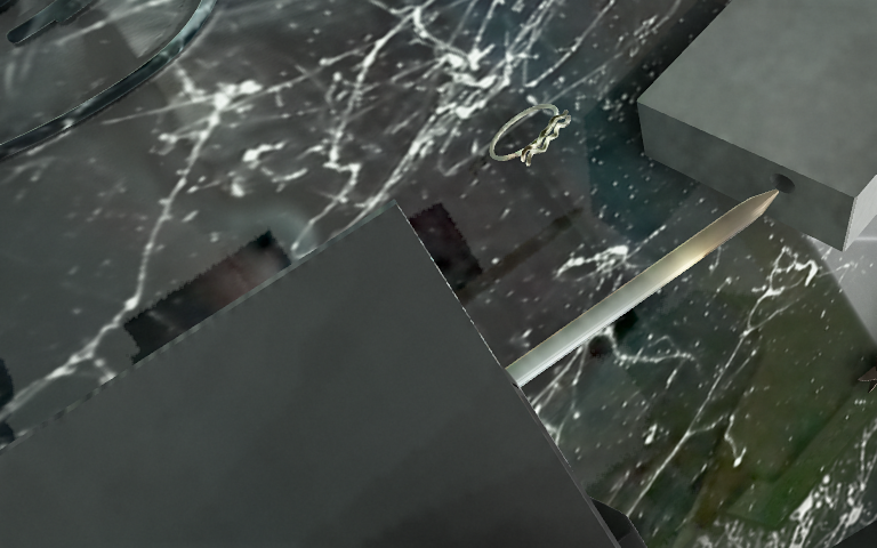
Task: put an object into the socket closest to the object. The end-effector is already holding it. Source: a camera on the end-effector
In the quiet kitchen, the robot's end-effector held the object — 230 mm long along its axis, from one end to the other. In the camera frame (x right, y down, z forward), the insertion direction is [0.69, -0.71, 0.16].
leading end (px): (777, 191)
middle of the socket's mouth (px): (782, 183)
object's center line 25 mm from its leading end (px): (690, 252)
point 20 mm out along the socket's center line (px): (728, 244)
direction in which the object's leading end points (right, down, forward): [0.82, -0.55, 0.14]
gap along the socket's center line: 5.3 mm
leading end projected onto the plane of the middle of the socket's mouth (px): (791, 174)
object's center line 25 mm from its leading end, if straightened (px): (706, 270)
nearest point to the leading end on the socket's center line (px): (768, 199)

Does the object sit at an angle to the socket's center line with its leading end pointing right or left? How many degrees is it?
12° right

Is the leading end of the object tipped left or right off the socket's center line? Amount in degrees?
12° right

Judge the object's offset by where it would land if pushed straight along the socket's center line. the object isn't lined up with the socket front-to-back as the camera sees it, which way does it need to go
back, away from the camera

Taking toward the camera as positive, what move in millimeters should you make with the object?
-5.0 mm

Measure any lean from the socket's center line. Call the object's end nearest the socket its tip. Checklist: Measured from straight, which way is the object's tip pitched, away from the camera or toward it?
The tip is pitched 2° away from the camera.

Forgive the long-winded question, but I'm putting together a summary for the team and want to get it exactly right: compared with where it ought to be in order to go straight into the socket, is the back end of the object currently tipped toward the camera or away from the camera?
Toward

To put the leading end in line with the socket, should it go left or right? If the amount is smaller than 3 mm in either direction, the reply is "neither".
neither
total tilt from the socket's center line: 12°
